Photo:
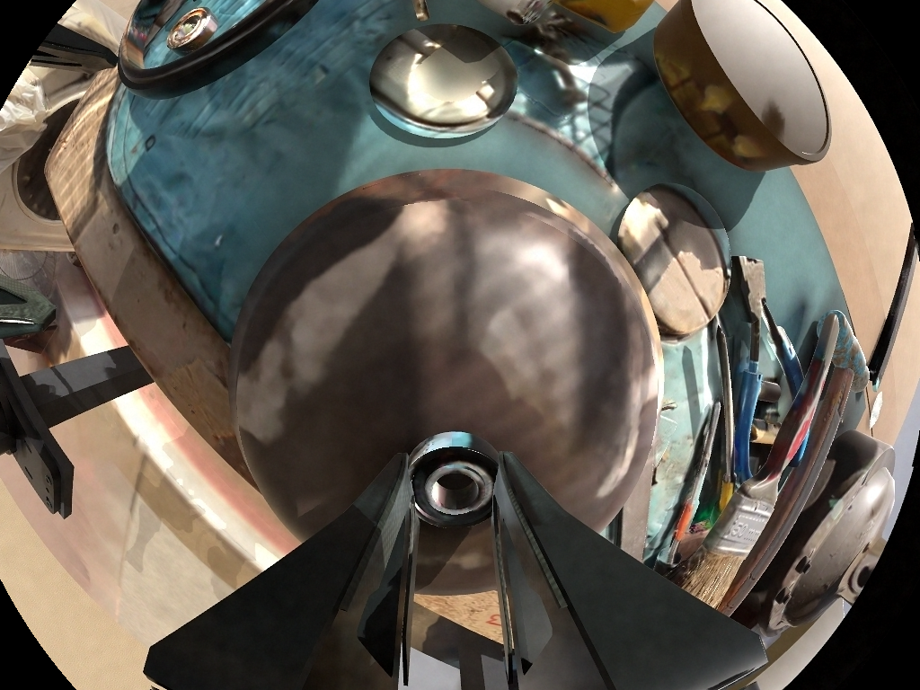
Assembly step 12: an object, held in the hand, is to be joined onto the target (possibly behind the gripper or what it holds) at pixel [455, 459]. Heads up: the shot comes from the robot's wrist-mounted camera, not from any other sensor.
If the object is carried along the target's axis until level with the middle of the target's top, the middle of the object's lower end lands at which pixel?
[453, 462]
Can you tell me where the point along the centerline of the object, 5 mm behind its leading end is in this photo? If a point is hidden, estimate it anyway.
[454, 483]
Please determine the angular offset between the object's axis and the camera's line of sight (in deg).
34
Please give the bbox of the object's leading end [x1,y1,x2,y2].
[405, 430, 502, 509]
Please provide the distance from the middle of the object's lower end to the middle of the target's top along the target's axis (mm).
6
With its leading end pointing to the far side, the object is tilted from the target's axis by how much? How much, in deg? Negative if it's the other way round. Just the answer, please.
-4
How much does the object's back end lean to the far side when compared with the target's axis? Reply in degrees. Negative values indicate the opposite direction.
+4
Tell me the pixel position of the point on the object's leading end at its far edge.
[457, 509]
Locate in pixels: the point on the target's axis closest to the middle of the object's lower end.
[456, 469]
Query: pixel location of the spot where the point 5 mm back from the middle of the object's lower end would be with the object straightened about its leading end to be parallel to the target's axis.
[455, 482]
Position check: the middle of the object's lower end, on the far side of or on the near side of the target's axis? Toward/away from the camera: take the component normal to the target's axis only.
far side
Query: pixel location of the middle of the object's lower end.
[454, 473]
